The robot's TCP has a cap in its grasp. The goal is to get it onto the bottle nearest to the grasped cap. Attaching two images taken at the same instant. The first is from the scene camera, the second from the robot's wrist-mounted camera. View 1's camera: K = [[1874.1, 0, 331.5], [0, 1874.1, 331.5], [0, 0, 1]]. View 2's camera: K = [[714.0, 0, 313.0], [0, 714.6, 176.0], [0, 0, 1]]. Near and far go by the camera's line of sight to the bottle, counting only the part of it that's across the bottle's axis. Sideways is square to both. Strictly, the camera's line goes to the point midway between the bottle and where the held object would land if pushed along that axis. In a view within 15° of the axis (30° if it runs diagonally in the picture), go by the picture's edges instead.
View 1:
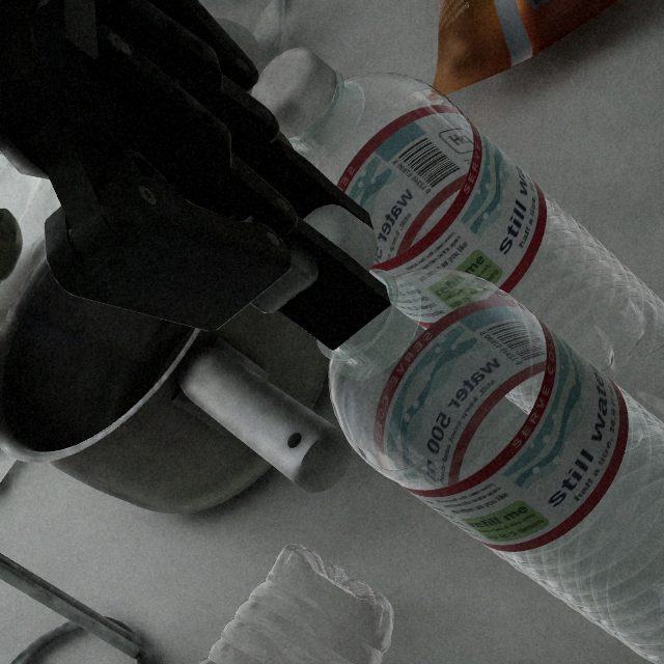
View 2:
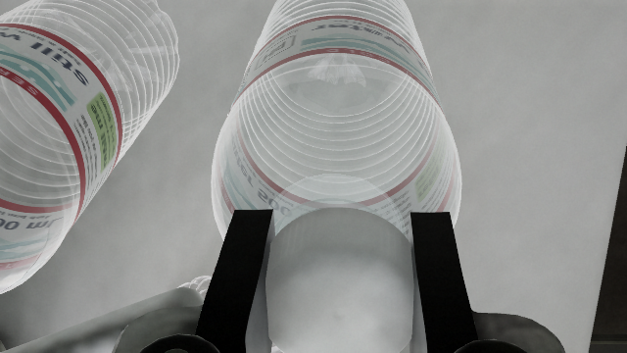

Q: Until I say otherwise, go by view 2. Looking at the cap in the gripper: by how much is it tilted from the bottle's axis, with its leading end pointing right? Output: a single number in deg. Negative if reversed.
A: +1
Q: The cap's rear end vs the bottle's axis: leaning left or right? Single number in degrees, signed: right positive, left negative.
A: -1
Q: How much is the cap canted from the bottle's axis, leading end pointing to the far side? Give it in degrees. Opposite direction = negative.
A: -2
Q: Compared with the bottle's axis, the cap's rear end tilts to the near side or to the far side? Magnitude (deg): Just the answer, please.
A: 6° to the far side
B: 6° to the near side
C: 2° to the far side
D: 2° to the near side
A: C
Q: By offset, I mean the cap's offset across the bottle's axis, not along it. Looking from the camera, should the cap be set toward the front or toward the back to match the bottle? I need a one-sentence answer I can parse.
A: It should be set toward the back.
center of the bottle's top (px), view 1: (355, 313)
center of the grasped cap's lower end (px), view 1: (338, 268)
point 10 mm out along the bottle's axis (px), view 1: (331, 294)
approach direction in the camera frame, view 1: [0.65, 0.50, 0.57]
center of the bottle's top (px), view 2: (332, 262)
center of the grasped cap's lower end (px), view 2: (340, 274)
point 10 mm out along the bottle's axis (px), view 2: (331, 290)
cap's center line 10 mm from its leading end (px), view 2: (339, 309)
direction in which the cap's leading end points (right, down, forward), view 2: [0.05, -0.46, 0.88]
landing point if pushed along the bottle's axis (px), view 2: (340, 228)
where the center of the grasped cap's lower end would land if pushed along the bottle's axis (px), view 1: (378, 300)
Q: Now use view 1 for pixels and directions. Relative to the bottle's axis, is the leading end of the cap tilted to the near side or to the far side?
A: near side
